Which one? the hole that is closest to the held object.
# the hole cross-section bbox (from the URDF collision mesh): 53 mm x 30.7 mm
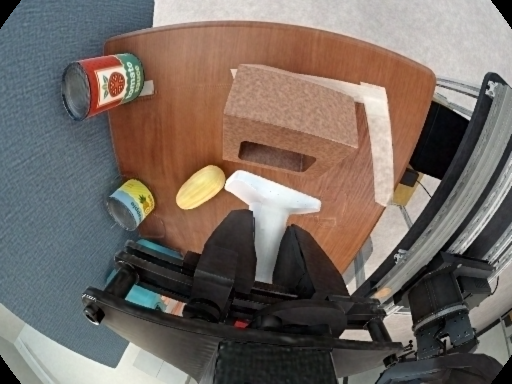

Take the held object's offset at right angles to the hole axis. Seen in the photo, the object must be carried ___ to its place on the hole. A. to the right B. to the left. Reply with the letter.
B

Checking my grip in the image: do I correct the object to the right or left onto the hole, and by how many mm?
Left, 1.7 mm

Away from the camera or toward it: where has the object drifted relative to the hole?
Toward it

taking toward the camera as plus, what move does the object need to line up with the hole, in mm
-28.7 mm

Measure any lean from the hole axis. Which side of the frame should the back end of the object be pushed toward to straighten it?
Right
